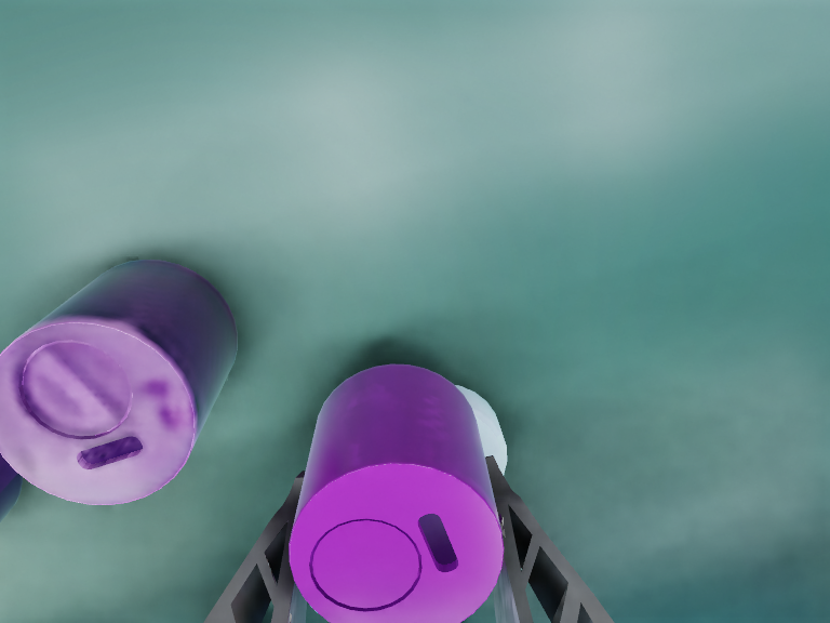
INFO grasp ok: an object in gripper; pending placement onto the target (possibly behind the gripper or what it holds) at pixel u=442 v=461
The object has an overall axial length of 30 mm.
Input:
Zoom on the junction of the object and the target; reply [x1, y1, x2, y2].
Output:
[170, 233, 560, 623]
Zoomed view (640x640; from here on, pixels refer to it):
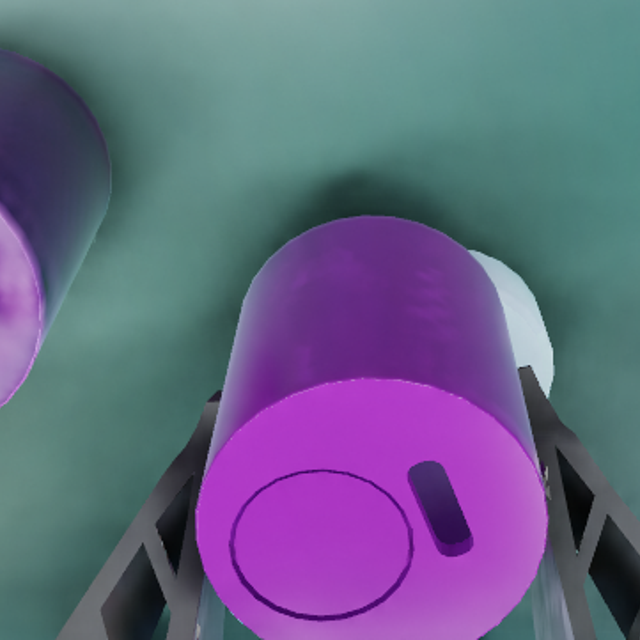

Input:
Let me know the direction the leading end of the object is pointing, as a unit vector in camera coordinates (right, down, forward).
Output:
[-0.02, -0.33, 0.94]

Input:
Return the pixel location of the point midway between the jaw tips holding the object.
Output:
(369, 338)

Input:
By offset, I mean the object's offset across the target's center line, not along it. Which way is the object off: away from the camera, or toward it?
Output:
toward

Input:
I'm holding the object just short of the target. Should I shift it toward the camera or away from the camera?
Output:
I should shift it away from the camera.

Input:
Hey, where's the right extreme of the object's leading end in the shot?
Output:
(505, 323)

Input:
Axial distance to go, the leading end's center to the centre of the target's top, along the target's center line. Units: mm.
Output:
3 mm

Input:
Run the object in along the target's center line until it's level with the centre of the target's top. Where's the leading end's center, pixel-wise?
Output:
(371, 322)

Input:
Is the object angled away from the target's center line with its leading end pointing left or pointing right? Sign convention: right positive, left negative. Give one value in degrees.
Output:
1

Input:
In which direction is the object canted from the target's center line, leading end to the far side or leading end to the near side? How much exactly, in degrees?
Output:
Far side, 1°

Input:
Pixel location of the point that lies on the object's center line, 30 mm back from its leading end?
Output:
(372, 531)

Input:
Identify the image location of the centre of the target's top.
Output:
(448, 375)

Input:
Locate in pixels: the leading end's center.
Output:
(372, 336)

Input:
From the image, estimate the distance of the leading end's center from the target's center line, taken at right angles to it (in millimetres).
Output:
10 mm
